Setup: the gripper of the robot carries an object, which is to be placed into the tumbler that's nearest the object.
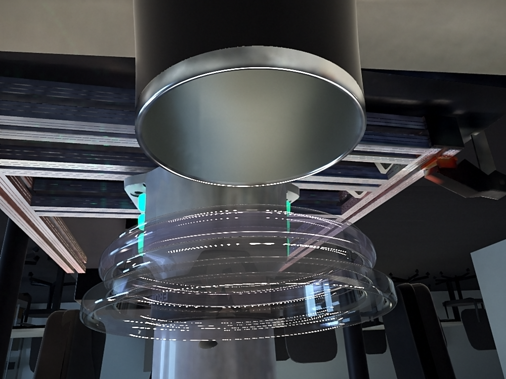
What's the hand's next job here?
Tilt the object's back end 5° away from the camera, pivoting on its leading end. Move the object 5.3 mm right and 11.1 mm away from the camera. Then push it straight in.
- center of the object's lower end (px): (239,256)
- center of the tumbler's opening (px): (251,142)
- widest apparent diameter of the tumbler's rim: 218 px
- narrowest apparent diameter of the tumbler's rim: 114 px
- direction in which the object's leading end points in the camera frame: [-0.05, -0.88, 0.47]
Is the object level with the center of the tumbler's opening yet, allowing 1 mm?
no
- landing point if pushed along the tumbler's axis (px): (235,125)
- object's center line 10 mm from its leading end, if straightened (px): (240,293)
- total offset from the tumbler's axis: 12.3 mm
